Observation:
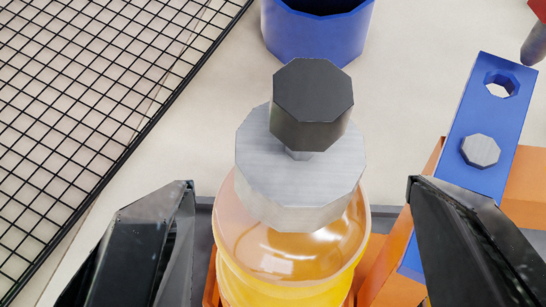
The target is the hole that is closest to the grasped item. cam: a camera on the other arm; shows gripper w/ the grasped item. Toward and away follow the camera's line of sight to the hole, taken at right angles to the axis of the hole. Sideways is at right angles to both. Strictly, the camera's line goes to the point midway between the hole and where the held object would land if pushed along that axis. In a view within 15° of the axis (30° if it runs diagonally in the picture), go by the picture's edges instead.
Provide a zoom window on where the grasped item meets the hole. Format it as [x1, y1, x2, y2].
[446, 30, 546, 130]
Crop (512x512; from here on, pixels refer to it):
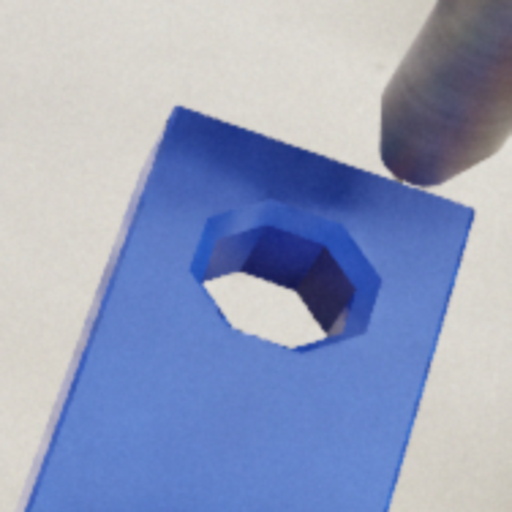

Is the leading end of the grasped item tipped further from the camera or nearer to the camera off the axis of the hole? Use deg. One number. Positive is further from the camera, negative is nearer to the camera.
-1

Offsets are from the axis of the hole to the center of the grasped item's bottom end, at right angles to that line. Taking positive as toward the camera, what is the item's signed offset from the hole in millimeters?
-7 mm

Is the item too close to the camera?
No.

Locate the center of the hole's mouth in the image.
(285, 275)

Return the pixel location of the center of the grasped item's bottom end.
(415, 161)

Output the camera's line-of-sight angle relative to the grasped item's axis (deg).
46

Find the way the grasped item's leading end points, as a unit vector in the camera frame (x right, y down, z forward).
[-0.02, 0.51, 0.86]

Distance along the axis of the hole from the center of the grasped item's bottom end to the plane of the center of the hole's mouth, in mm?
5 mm

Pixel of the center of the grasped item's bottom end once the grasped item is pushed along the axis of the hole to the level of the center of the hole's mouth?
(378, 218)

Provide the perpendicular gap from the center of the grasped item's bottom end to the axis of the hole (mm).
8
